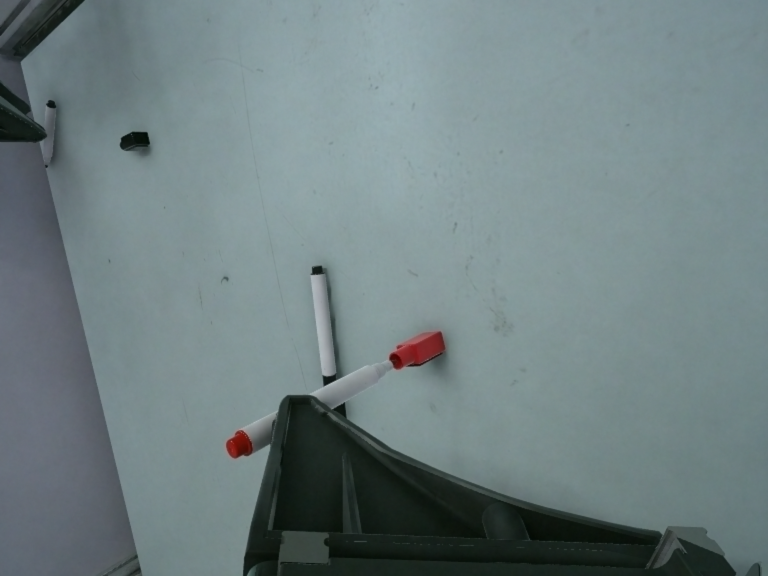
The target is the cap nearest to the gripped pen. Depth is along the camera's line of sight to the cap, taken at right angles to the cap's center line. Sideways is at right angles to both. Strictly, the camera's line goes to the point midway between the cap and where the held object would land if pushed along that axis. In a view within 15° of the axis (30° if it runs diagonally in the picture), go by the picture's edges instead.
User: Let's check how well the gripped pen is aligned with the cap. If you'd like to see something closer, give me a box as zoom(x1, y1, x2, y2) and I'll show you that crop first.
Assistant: zoom(360, 320, 460, 420)
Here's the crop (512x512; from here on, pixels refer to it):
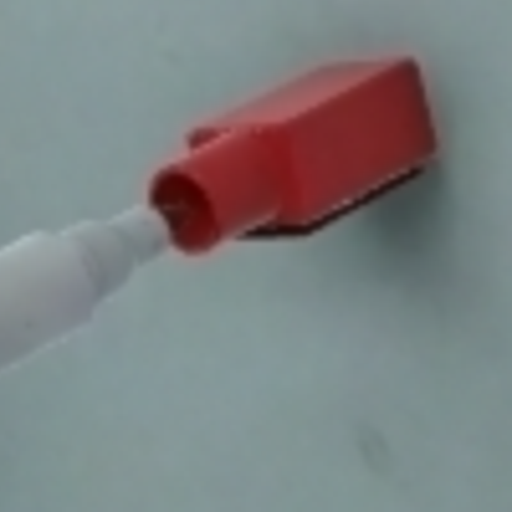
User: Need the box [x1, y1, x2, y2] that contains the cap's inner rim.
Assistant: [153, 173, 214, 247]
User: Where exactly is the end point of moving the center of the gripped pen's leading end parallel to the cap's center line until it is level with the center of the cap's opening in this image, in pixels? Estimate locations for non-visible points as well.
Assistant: (250, 177)
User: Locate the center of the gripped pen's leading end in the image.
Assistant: (185, 212)
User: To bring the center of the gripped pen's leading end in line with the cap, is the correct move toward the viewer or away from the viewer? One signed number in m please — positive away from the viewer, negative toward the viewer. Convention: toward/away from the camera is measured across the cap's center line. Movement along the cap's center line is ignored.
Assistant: 0.0098
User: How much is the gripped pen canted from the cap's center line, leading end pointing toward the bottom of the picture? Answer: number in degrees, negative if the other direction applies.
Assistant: 0
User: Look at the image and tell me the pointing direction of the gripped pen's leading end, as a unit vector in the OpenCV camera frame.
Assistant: [0.63, -0.22, 0.75]
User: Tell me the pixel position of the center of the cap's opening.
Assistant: (183, 210)
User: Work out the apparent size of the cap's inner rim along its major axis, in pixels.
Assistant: 77
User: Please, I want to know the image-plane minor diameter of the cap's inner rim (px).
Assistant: 55
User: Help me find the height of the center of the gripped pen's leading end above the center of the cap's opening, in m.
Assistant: 0.0099
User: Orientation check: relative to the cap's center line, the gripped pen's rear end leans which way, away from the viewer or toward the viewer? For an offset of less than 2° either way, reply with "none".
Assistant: none
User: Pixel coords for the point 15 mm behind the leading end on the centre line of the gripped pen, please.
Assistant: (79, 269)
